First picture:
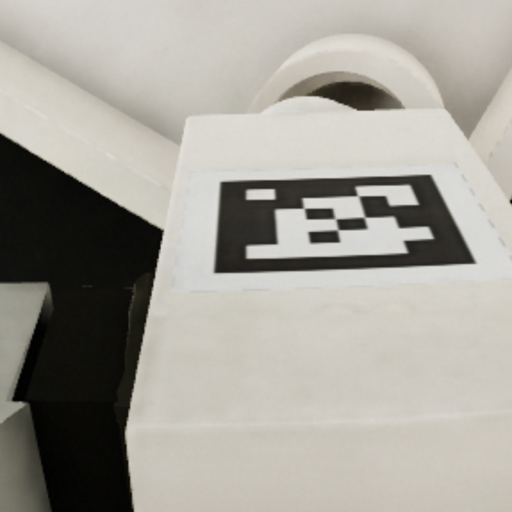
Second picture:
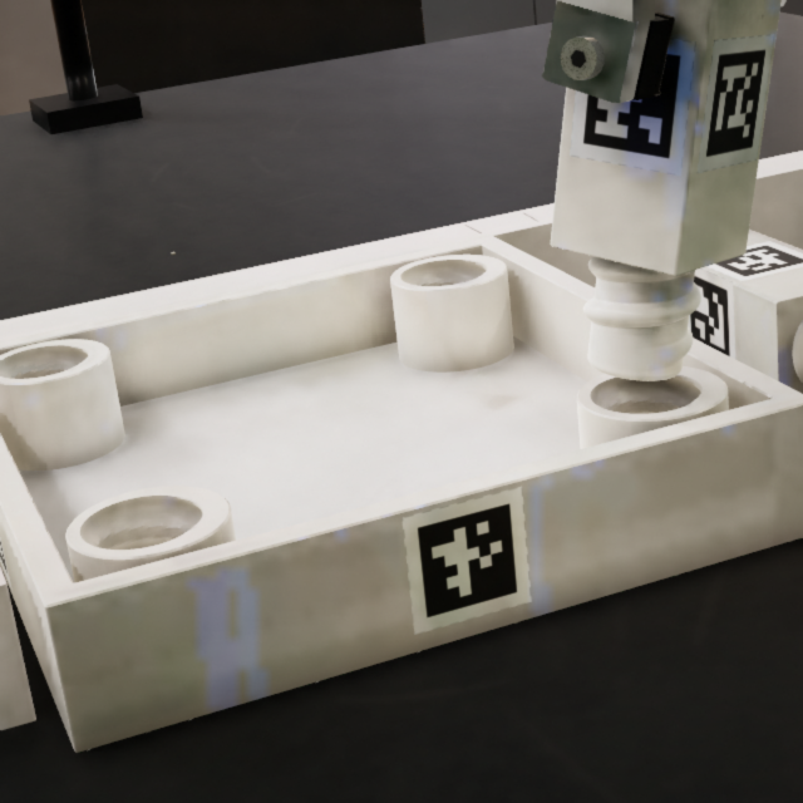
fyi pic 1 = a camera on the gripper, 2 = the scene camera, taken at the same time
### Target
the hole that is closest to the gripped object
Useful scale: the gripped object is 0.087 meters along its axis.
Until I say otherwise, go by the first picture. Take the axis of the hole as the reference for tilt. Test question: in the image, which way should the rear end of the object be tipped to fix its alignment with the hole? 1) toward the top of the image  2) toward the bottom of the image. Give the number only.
1

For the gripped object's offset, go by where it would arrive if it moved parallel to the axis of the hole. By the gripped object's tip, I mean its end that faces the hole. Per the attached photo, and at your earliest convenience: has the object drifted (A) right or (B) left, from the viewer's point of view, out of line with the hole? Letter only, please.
B

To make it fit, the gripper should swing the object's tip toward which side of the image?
Right
